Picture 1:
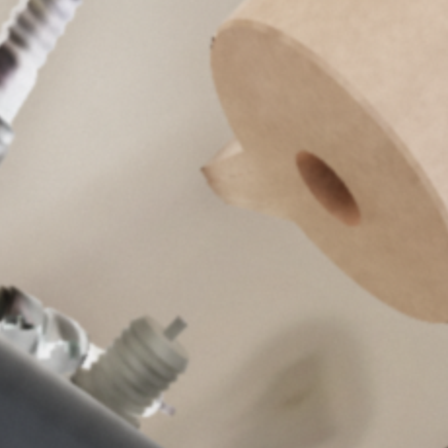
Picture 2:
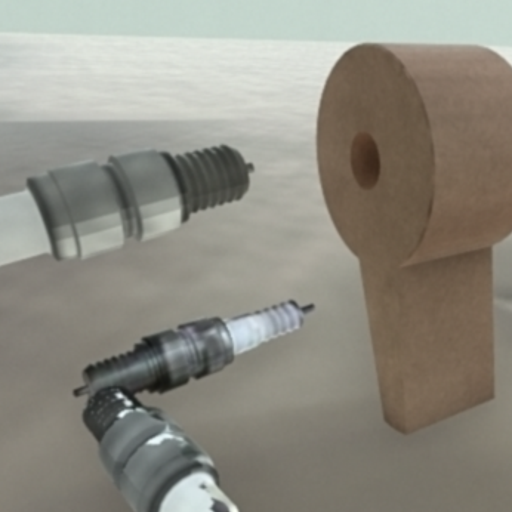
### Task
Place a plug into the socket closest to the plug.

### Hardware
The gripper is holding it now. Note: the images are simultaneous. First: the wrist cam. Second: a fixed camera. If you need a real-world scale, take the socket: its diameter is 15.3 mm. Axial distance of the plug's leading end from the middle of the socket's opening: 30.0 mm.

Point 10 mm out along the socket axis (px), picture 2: [330, 164]
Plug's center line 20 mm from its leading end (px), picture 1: [106, 400]
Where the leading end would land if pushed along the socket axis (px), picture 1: [329, 186]
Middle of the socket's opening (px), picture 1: [327, 189]

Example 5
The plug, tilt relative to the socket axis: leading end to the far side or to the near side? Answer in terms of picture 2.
Far side

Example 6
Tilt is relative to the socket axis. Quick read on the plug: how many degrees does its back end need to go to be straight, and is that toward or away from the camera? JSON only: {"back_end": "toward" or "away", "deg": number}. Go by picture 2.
{"back_end": "away", "deg": 6.4}
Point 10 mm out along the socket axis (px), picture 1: [277, 235]

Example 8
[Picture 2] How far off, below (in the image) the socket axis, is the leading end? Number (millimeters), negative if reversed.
-1.5
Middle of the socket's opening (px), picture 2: [364, 161]
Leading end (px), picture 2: [253, 166]
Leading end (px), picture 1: [184, 318]

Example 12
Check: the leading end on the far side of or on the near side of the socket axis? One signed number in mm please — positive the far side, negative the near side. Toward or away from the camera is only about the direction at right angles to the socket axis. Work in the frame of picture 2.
0.6
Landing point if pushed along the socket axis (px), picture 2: [362, 155]
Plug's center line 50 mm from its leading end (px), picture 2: [13, 228]

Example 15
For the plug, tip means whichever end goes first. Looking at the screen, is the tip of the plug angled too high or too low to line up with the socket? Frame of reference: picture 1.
Too high

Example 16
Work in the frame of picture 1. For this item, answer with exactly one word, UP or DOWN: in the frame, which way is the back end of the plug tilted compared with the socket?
DOWN
